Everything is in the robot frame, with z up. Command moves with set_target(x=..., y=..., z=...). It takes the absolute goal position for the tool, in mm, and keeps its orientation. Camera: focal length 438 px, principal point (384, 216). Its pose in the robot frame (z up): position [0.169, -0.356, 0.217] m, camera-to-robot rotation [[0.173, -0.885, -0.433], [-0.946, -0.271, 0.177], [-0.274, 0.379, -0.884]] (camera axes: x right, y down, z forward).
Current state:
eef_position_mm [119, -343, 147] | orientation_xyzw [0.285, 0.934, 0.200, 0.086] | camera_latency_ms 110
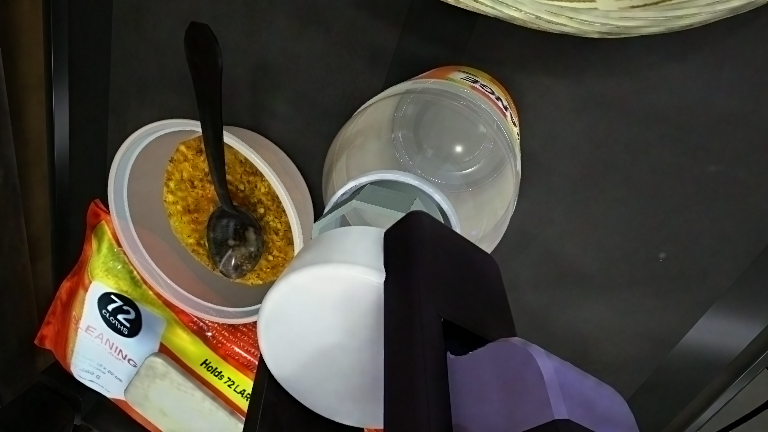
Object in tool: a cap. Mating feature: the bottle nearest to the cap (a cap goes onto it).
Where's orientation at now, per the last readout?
[0.285, 0.934, 0.200, 0.086]
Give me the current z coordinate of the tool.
147
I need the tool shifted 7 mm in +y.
set_target(x=119, y=-336, z=147)
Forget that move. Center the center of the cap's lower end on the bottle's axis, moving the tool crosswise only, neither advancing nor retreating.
set_target(x=122, y=-339, z=147)
